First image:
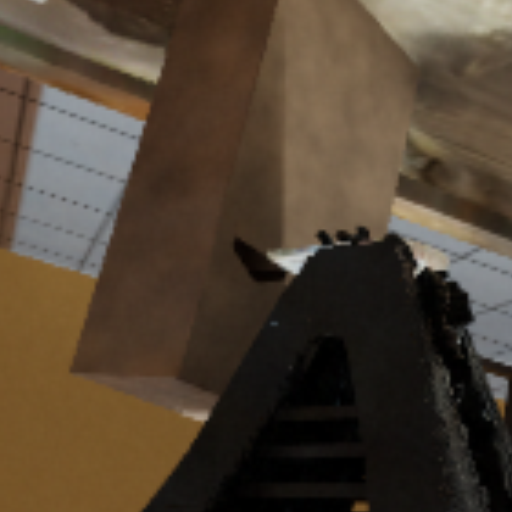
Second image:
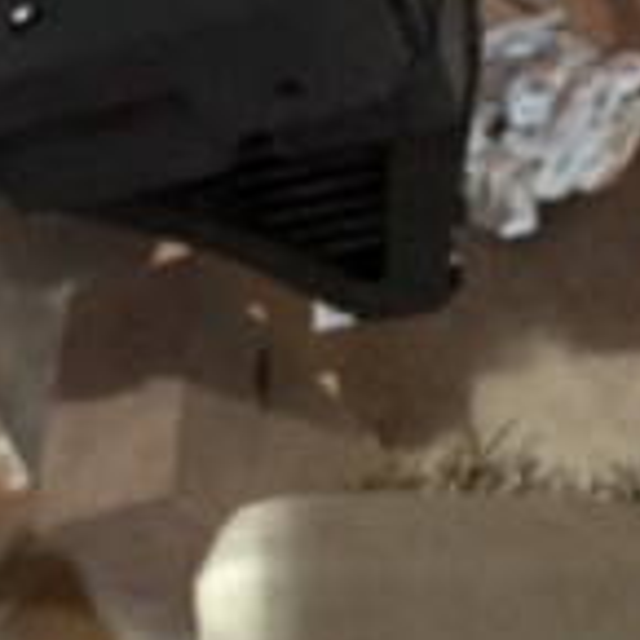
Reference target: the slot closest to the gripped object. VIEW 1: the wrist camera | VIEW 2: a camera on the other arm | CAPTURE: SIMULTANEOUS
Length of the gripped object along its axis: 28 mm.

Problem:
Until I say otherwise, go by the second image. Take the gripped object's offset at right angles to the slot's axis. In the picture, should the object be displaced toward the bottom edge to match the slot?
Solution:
Yes

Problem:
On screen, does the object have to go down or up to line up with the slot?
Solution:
Down

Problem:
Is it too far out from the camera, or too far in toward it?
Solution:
Too far out from the camera, 2.5 mm.

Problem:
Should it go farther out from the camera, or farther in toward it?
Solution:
Farther in toward the camera, 2.5 mm.
